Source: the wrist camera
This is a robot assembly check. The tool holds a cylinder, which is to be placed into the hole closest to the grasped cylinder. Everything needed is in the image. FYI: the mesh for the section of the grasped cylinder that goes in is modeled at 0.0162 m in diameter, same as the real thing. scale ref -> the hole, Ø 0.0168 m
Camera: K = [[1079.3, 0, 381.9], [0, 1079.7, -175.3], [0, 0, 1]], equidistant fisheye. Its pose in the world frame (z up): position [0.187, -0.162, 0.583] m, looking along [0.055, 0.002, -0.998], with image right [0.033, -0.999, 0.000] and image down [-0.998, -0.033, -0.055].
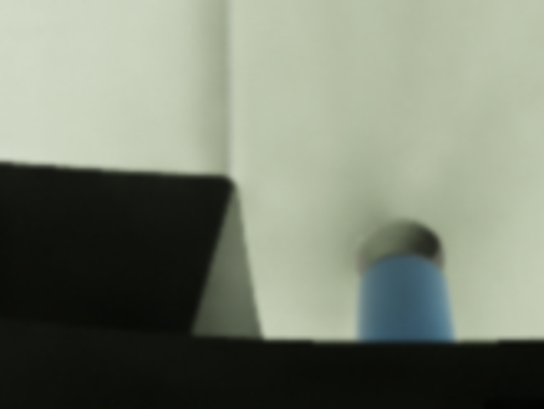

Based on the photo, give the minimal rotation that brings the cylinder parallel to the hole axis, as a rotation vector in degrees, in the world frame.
[0, 7, 0]
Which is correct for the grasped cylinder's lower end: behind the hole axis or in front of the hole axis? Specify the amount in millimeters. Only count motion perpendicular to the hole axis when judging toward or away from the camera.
0 mm
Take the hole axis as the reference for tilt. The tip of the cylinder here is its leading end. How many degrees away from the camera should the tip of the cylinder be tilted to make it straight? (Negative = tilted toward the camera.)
6.5°
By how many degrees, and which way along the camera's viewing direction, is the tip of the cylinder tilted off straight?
6.5° toward the camera
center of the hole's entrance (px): [399, 260]
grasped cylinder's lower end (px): [402, 290]
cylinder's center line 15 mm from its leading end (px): [404, 332]
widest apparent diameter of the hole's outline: 89 px
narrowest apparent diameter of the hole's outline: 81 px
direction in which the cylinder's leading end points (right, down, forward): [0.00, -0.06, 1.00]
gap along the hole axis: 17 mm
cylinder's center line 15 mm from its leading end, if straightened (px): [404, 323]
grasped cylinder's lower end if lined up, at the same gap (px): [401, 291]
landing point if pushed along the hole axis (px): [401, 259]
